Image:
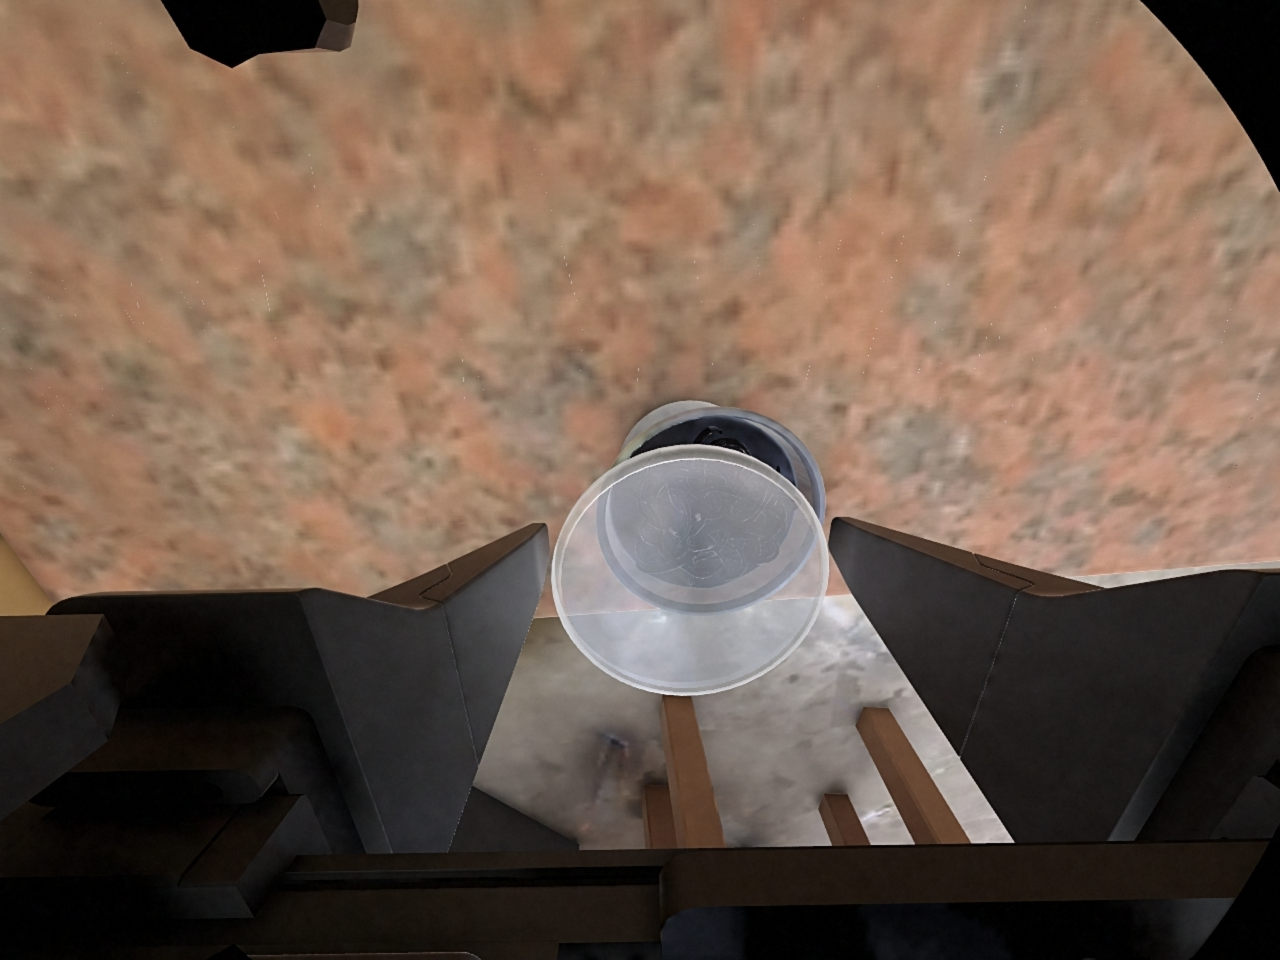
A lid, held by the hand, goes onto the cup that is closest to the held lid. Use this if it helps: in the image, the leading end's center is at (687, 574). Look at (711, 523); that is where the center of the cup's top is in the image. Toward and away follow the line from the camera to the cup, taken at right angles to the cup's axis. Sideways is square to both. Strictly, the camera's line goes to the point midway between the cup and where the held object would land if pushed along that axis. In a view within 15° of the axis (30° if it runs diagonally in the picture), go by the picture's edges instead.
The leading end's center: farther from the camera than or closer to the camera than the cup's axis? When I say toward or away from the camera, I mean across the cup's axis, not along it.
Farther

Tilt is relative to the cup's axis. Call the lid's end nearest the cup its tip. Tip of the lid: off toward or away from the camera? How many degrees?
Away, 4°
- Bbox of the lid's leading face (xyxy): [555, 444, 821, 681]
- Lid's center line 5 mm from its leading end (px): (690, 583)
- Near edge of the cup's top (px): (675, 415)
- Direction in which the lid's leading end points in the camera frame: [-0.01, -0.29, 0.96]
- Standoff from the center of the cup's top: 16.5 mm
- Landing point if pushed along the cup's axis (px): (680, 547)
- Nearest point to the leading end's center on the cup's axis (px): (723, 548)
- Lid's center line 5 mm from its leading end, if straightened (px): (690, 584)
